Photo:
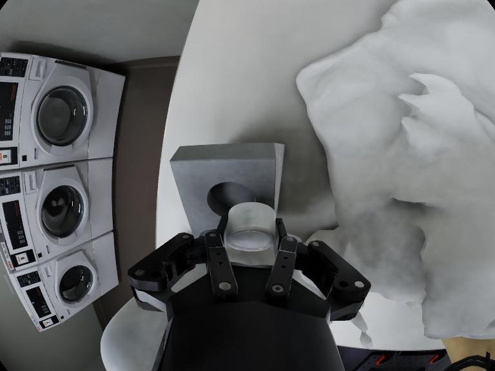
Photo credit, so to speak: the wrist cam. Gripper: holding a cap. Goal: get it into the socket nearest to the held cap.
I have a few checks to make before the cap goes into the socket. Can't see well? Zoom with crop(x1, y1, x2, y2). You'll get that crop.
crop(190, 120, 350, 280)
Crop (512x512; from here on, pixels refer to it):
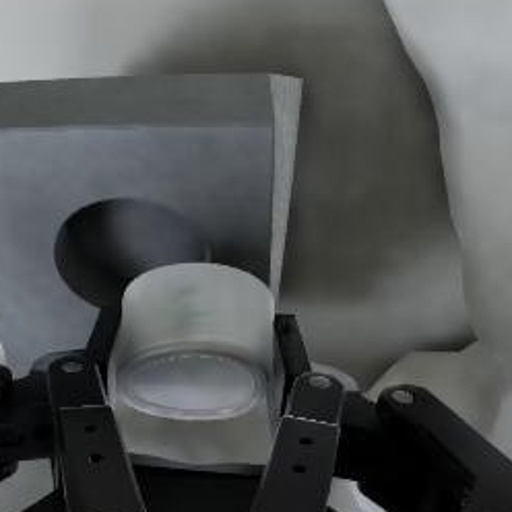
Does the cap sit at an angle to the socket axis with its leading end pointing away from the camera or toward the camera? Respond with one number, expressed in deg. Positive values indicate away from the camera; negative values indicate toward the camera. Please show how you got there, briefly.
If it were straight, the cap would be seen about 46° from end-on
It's seen about 55° from end-on
Its tail end leans 55 - 46 = 9° away from the camera, so its leading end points toward the camera
=> -9
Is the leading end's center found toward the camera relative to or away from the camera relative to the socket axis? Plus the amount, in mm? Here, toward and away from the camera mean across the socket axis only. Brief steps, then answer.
Leading end at (198, 308), socket at (131, 261)
Gap along the axis ≈ 5.7 mm
Pushed straight in, it lands at (199, 294)
Its miss has a component of 25.9 px away from the camera
Scale that way ≈ 2.48 px/mm
Offset = 25.9 / 2.48 = 10.4 mm
=> 10.4 mm away
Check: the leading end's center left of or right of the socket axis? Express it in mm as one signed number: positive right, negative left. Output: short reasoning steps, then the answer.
Leading end at (198, 308), socket at (131, 261)
Gap along the axis ≈ 5.7 mm
Pushed straight in, it lands at (199, 294)
Its miss has a component of 70.4 px right
Scale that way ≈ 3.43 px/mm
Offset = 70.4 / 3.43 = 20.5 mm
=> 20.5
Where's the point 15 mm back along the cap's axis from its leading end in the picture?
(196, 352)
